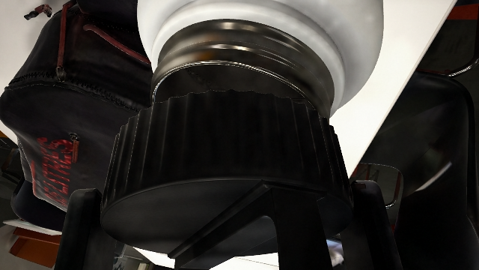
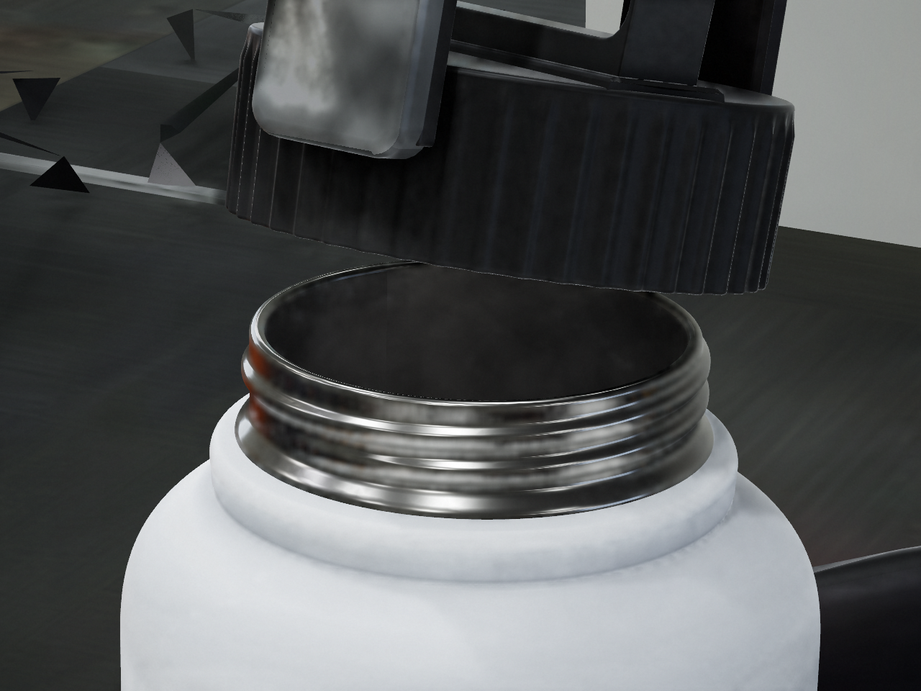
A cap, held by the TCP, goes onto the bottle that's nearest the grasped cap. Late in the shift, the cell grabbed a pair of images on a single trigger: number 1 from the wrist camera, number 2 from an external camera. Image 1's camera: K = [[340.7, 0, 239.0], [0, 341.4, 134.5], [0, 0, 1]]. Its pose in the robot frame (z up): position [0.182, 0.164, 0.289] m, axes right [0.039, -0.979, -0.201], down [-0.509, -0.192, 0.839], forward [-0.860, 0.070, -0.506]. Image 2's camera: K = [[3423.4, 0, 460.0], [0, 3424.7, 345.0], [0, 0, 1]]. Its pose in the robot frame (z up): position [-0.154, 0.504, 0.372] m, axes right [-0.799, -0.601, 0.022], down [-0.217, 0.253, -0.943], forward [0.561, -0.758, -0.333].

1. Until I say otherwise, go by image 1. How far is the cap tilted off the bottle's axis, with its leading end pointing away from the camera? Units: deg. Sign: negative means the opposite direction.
3
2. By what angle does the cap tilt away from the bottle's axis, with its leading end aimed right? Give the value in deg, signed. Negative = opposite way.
-14
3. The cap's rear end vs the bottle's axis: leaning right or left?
Right
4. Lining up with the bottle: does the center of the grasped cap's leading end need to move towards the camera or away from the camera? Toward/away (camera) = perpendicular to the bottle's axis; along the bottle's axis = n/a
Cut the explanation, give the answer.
Towards
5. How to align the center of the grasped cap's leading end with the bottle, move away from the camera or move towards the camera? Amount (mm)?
Towards, 2.7 mm
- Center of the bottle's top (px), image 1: (235, 124)
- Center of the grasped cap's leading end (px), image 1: (227, 157)
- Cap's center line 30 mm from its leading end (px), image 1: (230, 255)
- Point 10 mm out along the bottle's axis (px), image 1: (228, 150)
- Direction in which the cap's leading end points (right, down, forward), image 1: [-0.04, -0.85, 0.53]
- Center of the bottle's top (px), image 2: (476, 324)
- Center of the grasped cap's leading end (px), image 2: (495, 246)
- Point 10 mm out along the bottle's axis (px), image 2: (478, 249)
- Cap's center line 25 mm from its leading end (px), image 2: (525, 48)
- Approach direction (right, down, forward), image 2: [-0.02, 0.94, 0.33]
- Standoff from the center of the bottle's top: 10.9 mm
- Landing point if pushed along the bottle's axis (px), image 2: (493, 329)
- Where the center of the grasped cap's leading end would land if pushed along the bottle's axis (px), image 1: (234, 128)
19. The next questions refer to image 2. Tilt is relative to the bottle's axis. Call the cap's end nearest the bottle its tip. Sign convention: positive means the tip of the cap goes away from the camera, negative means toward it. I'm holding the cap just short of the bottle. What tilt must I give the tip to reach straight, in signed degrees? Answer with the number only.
12
